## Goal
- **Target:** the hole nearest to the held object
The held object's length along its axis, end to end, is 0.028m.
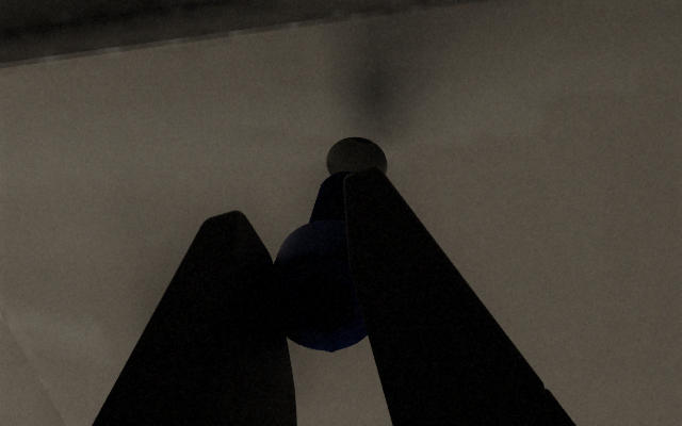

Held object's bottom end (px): [347, 196]
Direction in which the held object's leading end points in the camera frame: [0.10, -0.43, 0.90]
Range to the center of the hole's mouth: 11.4 cm
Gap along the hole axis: 9 mm
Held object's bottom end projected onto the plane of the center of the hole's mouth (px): [355, 163]
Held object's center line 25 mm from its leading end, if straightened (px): [316, 318]

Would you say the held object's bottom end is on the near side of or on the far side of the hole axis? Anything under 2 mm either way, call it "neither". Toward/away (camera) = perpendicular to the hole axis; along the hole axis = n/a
neither

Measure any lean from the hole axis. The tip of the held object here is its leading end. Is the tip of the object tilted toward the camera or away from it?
away

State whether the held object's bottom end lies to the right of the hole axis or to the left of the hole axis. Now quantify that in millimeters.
0 mm
